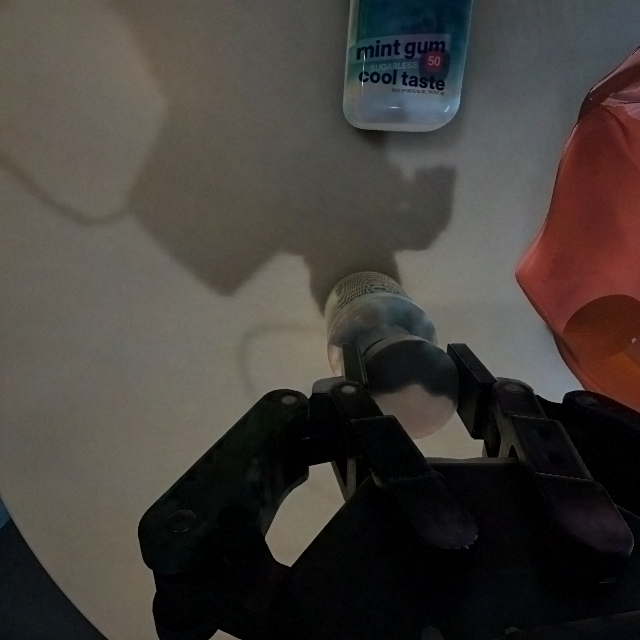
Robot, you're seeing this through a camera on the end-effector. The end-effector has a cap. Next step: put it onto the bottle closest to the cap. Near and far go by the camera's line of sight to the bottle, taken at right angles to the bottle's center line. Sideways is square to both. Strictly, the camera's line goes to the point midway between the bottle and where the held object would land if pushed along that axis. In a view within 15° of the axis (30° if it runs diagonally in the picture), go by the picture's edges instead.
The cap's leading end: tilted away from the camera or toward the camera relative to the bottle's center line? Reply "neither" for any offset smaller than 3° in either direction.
away
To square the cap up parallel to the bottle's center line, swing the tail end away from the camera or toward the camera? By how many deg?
11° away
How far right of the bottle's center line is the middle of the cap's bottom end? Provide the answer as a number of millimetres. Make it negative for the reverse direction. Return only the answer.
2.4
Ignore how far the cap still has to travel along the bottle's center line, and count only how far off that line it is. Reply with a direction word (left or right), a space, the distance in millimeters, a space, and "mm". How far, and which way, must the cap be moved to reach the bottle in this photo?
left 2.4 mm
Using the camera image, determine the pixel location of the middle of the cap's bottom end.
(403, 381)
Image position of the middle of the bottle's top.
(391, 369)
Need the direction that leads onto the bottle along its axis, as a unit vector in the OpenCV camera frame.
[-0.02, -0.30, 0.95]
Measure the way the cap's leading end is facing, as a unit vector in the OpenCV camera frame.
[0.01, -0.11, 0.99]
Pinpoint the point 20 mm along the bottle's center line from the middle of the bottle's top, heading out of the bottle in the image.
(400, 390)
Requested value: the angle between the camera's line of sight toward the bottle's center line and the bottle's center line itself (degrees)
27
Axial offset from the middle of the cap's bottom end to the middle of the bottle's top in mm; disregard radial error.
15.3 mm
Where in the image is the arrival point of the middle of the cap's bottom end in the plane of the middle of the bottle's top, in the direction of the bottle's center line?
(396, 366)
